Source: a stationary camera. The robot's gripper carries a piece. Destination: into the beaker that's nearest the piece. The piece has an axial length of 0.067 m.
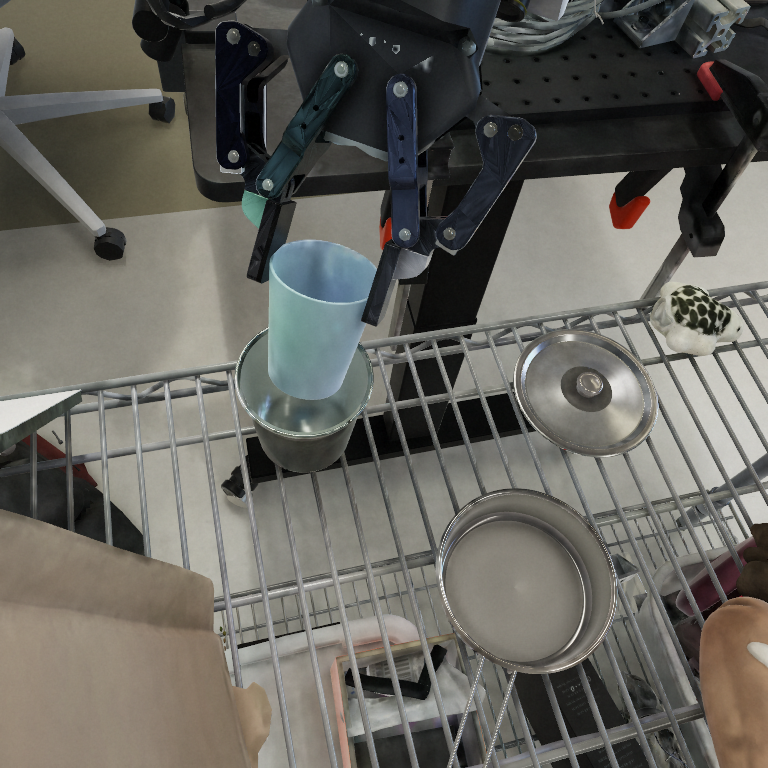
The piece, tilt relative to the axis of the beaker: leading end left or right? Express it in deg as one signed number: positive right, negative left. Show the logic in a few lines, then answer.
Leading end at (305, 375)
50 mm back along its center line: (321, 297)
If it were straight, that would be at (305, 319)
The difference has a component of 15.7 px right
At about 2.12 px/mm, that's 15.7 / 2.12 = 7.4 mm
Its upper end leans asin(7.4 / 50) = 9° that way, so its leading end points left
=> -9
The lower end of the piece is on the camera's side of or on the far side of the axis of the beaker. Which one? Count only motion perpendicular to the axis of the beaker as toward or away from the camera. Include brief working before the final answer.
Leading end at (305, 375), beaker at (304, 374)
Gap along the axis ≈ 7.6 mm
Pushed straight in, it lands at (305, 382)
Its miss has a component of 7.8 px towards the camera
Scale that way ≈ 1.6 px/mm
Offset = 7.8 / 1.6 = 4.9 mm
=> Camera's side
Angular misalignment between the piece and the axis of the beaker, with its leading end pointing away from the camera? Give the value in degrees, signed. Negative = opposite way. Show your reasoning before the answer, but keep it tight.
If it were straight, the piece would be seen about 31° from end-on
It's seen about 50° from end-on
Its upper end leans 50 - 31 = 19° away from the camera, so its leading end points towards the camera
=> -19
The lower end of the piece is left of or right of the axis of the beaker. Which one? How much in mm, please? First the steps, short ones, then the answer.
Leading end at (305, 375), beaker at (304, 374)
Gap along the axis ≈ 7.6 mm
Pushed straight in, it lands at (305, 382)
Its miss has a component of 0.5 px right
Scale that way ≈ 1.87 px/mm
Offset = 0.5 / 1.87 = 0.3 mm
=> Right, 0.3 mm
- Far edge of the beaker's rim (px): (305, 320)
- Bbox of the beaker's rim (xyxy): [237, 320, 370, 434]
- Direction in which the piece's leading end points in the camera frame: [-0.23, 0.74, 0.64]
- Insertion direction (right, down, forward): [-0.10, 0.50, 0.86]
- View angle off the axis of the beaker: 31 deg
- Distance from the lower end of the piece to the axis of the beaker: 4.9 mm
